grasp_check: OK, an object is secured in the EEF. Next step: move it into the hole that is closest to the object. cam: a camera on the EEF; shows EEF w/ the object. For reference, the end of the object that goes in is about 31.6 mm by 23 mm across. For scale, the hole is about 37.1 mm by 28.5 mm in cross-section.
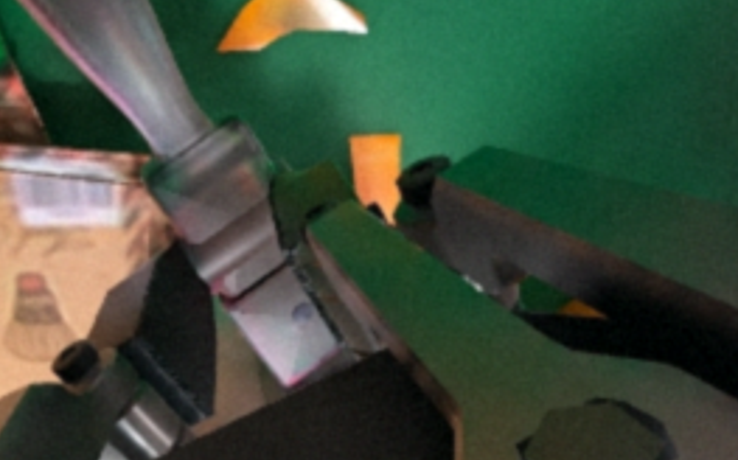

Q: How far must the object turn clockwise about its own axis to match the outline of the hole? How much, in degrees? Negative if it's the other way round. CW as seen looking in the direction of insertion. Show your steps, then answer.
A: Across its leading end, its midline runs from x=274, y=370 to x=360, y=308
Matched to the hole, that would run from x=272, y=363 to x=364, y=314
So it's rolled about 12° anticlockwise
Answer: 12

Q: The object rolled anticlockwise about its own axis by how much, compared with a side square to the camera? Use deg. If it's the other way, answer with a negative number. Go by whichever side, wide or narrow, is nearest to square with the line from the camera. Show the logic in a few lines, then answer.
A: Across its leading end, its midline runs from x=274, y=370 to x=360, y=308
Square to the camera, that would run from x=273, y=368 to x=361, y=310
So it's rolled about 3° anticlockwise
Answer: 3

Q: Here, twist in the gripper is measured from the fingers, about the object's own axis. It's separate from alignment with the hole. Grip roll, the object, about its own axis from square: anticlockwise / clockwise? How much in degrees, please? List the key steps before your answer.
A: Across its leading end, its midline runs from x=274, y=370 to x=360, y=308
Square in the fingers, that would run from x=272, y=363 to x=365, y=315
So it's rolled about 14° anticlockwise
Answer: 14° anticlockwise

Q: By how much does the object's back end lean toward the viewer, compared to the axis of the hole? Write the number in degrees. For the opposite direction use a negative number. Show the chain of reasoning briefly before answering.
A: Leading end at x=317, y=339
50 mm back along its center line: x=224, y=201
If it were straight, that would be at x=225, y=206
The difference has a component of 4.5 px away from the viewer
At about 1.53 px/mm, that's 4.5 / 1.53 = 2.9 mm
Its back end leans asin(2.9 / 50) = 3° that way, so its leading end points toward the viewer
Answer: -3
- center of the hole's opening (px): x=323, y=334
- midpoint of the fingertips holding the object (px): x=237, y=209
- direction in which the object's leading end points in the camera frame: [0.50, 0.71, 0.50]
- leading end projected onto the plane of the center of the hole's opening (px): x=320, y=343
